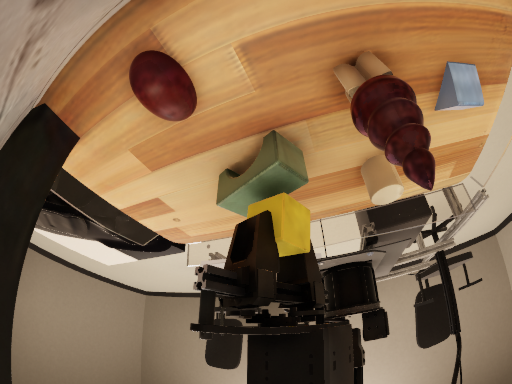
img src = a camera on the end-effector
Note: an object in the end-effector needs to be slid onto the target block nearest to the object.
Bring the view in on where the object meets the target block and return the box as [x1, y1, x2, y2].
[170, 90, 420, 340]
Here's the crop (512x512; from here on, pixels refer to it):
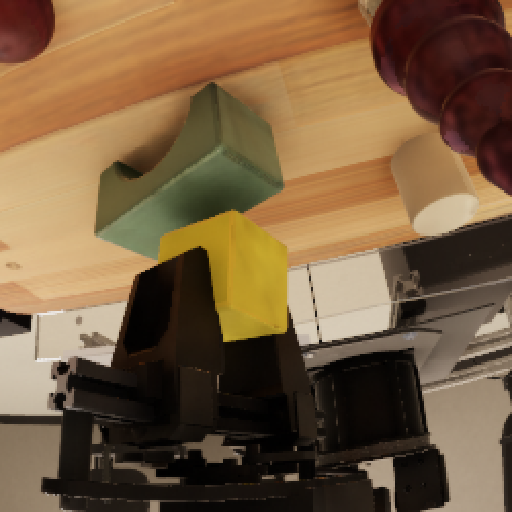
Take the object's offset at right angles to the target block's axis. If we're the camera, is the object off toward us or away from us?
away from us
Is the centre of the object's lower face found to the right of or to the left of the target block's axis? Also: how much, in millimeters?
Right, 12.7 mm
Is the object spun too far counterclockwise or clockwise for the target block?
Clockwise
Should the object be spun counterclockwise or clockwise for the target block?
Counterclockwise
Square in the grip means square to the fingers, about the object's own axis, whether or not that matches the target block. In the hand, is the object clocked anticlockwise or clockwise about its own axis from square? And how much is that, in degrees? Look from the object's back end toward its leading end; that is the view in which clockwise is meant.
Clockwise, 2.2 degrees
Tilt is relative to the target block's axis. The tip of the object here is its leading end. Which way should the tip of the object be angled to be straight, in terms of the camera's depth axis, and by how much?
Away from the camera, 3.9°
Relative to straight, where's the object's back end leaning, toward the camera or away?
It's leaning away from the camera.
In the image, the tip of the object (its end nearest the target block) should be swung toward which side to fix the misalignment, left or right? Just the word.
left
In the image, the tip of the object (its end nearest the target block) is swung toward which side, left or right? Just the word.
right
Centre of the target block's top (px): (183, 215)
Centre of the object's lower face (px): (224, 240)
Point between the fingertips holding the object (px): (215, 276)
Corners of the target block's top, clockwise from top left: (92, 237), (219, 146), (286, 190), (157, 263)
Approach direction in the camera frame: [-0.02, -0.82, 0.57]
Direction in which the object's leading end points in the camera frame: [0.09, -0.86, 0.50]
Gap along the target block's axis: 8.8 mm
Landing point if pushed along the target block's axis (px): (222, 217)
